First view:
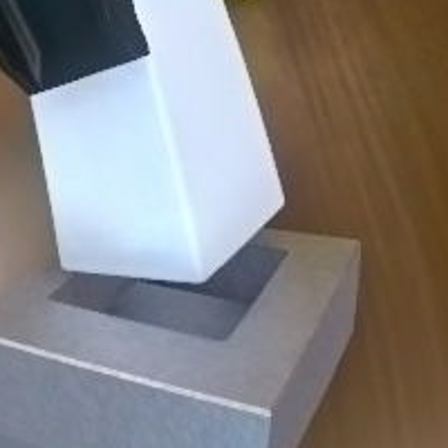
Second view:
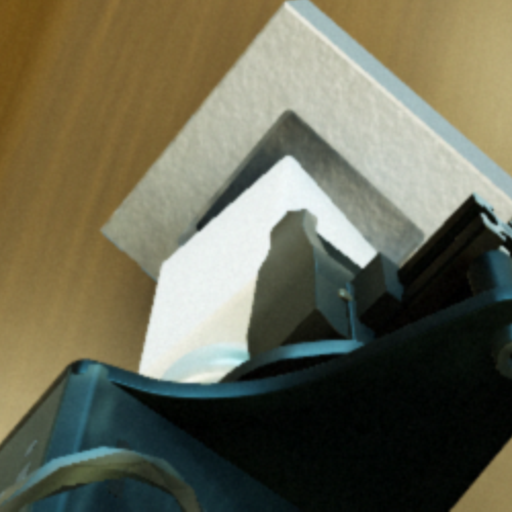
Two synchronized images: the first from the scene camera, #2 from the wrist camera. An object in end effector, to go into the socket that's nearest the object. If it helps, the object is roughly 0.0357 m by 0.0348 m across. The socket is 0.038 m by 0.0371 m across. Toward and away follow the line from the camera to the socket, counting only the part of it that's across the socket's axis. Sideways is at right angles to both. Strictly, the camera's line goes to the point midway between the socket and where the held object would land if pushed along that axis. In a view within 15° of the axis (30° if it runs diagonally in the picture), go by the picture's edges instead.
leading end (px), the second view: [281, 274]
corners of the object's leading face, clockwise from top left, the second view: [156, 268], [288, 152], [408, 280], [275, 389]
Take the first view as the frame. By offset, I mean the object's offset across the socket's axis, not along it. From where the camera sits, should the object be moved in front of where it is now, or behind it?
in front
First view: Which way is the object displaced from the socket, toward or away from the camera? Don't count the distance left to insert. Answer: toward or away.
away
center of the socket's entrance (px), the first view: [173, 275]
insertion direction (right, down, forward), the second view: [0.23, -0.21, 0.95]
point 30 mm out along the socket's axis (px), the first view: [167, 123]
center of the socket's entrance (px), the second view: [297, 239]
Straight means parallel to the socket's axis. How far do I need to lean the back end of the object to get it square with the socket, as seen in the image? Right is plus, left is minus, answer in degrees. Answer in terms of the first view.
10°
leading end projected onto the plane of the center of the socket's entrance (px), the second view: [286, 268]
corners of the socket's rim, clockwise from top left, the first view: [41, 300], [134, 226], [291, 248], [225, 342]
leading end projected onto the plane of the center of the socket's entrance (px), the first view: [176, 260]
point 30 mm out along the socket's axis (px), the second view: [263, 277]
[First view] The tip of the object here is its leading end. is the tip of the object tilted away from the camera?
no
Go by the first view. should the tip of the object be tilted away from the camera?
yes
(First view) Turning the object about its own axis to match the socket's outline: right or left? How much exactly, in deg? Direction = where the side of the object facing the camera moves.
right, 8°
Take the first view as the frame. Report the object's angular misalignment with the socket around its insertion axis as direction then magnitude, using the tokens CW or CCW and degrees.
CW 8
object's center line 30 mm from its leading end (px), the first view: [140, 92]
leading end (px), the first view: [176, 239]
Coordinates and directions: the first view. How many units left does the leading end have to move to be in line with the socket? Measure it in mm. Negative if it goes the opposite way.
+0.6
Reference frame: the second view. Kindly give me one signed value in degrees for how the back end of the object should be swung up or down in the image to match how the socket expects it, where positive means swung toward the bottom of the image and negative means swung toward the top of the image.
-5°
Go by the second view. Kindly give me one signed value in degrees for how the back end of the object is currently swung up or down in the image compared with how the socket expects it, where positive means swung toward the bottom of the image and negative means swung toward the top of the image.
+5°
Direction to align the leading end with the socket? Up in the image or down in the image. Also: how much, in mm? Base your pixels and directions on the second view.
up, 6.2 mm
